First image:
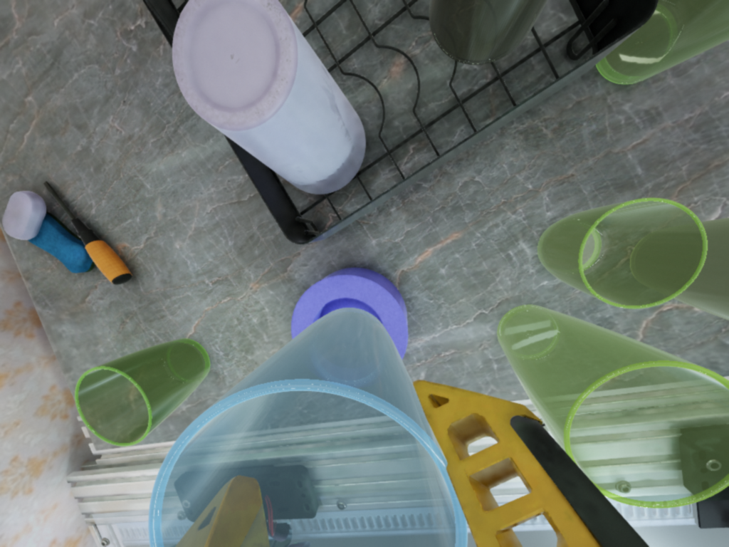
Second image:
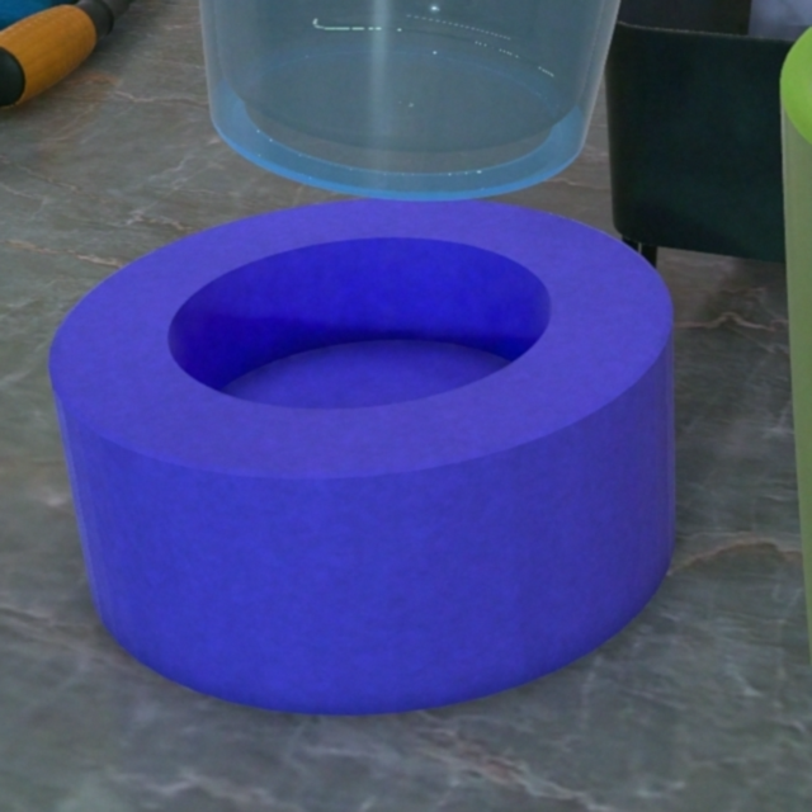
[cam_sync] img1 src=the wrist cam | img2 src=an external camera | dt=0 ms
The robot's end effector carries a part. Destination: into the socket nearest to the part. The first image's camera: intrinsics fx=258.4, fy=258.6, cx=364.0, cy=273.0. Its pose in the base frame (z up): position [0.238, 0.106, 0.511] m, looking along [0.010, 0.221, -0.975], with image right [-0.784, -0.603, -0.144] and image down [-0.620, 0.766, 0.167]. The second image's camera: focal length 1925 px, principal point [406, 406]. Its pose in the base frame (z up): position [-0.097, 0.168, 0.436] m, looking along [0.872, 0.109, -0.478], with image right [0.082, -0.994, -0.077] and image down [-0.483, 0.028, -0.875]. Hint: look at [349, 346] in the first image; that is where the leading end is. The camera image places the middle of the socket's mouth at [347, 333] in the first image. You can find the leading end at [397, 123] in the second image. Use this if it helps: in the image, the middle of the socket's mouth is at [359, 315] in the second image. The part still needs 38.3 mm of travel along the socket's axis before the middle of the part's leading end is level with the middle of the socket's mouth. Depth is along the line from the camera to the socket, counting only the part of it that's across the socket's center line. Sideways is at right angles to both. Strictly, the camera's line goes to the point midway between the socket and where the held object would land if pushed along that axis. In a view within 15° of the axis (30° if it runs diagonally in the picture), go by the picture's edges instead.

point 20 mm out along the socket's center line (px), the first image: [342, 342]
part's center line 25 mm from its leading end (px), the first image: [346, 359]
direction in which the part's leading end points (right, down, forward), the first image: [0.02, -0.07, 1.00]
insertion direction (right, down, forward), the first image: [0.14, -0.17, 0.98]
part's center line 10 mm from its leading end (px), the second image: [402, 68]
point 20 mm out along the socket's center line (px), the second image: [349, 214]
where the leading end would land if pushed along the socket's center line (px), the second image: [414, 324]
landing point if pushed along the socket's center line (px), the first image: [357, 328]
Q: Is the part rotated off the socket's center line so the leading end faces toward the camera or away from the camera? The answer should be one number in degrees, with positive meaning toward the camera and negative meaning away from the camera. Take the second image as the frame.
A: -3
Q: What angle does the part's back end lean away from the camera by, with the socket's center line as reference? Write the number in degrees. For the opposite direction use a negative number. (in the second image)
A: -3
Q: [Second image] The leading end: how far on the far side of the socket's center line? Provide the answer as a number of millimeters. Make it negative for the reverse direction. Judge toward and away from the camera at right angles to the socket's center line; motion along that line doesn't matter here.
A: -6
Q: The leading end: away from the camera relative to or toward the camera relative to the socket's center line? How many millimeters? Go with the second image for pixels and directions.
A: toward, 6 mm
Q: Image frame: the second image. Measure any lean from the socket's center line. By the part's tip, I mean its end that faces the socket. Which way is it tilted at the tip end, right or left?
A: left
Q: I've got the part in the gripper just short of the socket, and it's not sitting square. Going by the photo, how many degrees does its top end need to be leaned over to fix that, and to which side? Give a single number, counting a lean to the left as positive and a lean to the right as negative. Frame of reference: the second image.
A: 9°
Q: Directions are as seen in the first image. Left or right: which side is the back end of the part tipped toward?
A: Right
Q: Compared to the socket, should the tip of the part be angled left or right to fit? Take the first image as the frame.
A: Right.
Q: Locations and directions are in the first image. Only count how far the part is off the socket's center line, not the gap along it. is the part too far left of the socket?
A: no
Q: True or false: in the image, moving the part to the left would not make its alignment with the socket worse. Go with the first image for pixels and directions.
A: True
